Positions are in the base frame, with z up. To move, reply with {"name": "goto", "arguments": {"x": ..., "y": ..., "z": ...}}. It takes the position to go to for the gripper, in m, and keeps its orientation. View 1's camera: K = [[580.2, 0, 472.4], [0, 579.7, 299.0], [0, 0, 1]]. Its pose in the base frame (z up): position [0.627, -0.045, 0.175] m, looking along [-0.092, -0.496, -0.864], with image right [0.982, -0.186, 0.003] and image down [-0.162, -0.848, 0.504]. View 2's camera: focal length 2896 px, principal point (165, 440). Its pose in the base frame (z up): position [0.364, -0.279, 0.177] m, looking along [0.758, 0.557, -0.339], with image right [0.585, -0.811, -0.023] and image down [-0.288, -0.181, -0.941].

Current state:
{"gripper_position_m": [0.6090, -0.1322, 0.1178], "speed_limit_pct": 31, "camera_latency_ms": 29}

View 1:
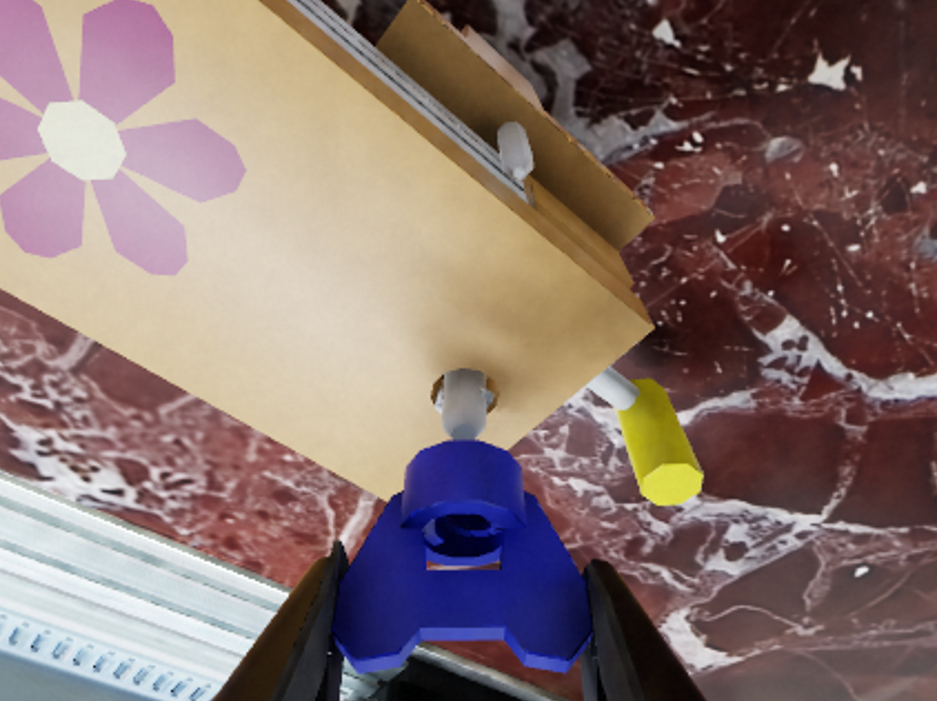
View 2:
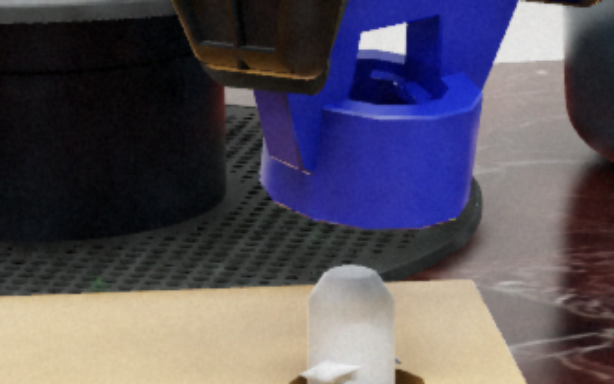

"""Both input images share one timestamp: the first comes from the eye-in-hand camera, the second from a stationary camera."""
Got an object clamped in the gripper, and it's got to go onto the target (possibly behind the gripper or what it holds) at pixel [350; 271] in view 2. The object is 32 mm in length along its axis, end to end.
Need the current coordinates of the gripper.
[0.6090, -0.1322, 0.1178]
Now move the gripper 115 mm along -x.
{"name": "goto", "arguments": {"x": 0.4940, "y": -0.1322, "z": 0.1178}}
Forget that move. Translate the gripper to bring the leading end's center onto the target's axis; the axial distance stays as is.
{"name": "goto", "arguments": {"x": 0.6093, "y": -0.1304, "z": 0.1178}}
